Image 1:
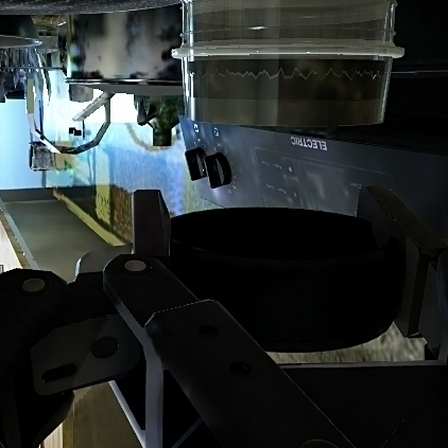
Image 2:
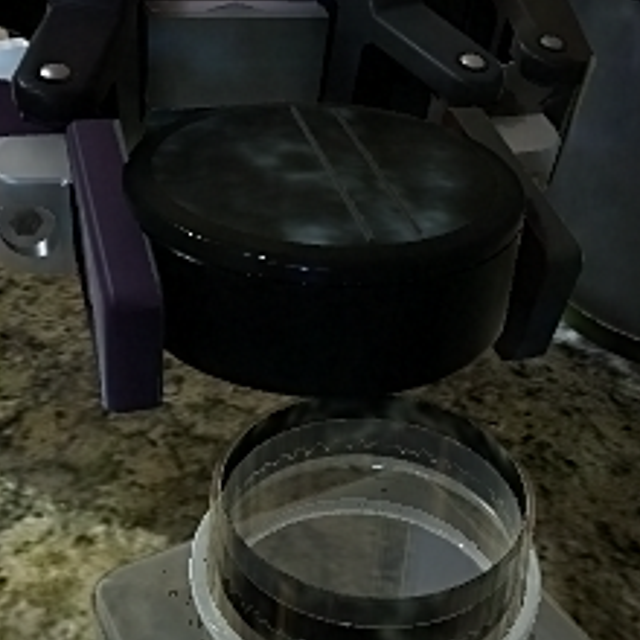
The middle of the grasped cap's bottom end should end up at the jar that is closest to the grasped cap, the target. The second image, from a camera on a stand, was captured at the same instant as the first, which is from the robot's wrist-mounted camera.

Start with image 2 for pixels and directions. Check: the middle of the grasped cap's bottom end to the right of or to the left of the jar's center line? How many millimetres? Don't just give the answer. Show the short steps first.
Leading end at (320, 291), jar at (375, 482)
Gap along the axis ≈ 24.5 mm
Pushed straight on, it lands at (313, 422)
Its miss has a component of 66.0 px to the left
Scale that way ≈ 6.41 px/mm
Offset = 66.0 / 6.41 = 10.3 mm
Answer: left, 10.3 mm
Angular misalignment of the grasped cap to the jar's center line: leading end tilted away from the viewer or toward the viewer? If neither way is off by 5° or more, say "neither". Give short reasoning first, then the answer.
Leading end at (320, 291)
10 mm back along its center line: (324, 229)
If it were straight, that would be at (323, 229)
The difference has a component of 0.1 px away from the viewer
At about 3.18 px/mm, that's 0.1 / 3.18 = 0.0 mm
Its back end leans asin(0.0 / 10) = 0° that way
Answer: neither
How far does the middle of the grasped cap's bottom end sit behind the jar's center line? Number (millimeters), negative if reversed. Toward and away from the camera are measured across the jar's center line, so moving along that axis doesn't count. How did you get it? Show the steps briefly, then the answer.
Image 2: leading end at (320, 291), jar at (375, 482)
Image 1: leading end at (274, 229), jar at (281, 119)
Let g be the gap along the axis, d the offset away from image 2's camera, and s the offset to the right in image 2
s ≈ -10.3 mm
In image 2 it looks 27.0 mm out along the axis: 0.76 g + 0.65 d + 0.03 s = 27.0
In image 1 it looks 25.4 mm out along the axis: 1.0 g + 0.05 d - 0.03 s = 25.4
Solving: g = 24.4 mm, d = 13.5 mm
Answer: 13.5
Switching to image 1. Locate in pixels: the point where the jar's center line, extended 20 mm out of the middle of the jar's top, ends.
(278, 197)
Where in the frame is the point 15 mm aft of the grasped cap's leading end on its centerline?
(272, 290)
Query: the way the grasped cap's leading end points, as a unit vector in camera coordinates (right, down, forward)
[0.00, -0.98, -0.17]
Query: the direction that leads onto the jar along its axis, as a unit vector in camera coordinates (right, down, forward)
[0.00, -0.98, -0.17]
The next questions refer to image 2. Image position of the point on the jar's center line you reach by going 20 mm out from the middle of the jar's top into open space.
(386, 373)
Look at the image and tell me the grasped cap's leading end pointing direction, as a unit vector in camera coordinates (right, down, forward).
[-0.08, 0.82, 0.57]
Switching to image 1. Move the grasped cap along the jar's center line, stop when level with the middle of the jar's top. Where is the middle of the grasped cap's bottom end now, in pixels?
(278, 123)
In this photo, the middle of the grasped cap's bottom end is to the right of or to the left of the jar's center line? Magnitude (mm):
left, 0.8 mm
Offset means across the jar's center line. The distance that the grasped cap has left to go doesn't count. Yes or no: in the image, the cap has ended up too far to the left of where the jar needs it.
Yes
